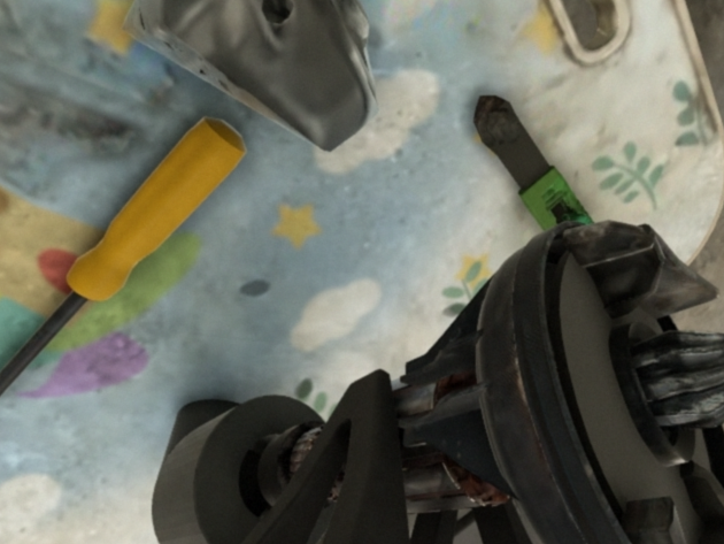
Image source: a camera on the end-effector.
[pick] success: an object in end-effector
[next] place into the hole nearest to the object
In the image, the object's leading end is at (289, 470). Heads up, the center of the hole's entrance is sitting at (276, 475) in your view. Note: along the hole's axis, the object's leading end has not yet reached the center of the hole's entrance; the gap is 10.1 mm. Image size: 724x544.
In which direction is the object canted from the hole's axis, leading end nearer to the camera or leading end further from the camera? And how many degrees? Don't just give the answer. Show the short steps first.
If it were straight, the object would be seen about 30° from end-on
It's seen about 30° from end-on
Its back end leans 30 - 30 = 0°
Answer: 0 degrees
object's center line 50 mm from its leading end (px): (373, 450)
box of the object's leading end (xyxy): [256, 432, 319, 511]
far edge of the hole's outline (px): (309, 464)
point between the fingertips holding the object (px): (417, 404)
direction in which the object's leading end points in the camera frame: [-0.69, 0.42, 0.60]
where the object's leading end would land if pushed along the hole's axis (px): (276, 474)
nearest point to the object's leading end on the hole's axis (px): (289, 470)
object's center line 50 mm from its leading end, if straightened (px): (372, 443)
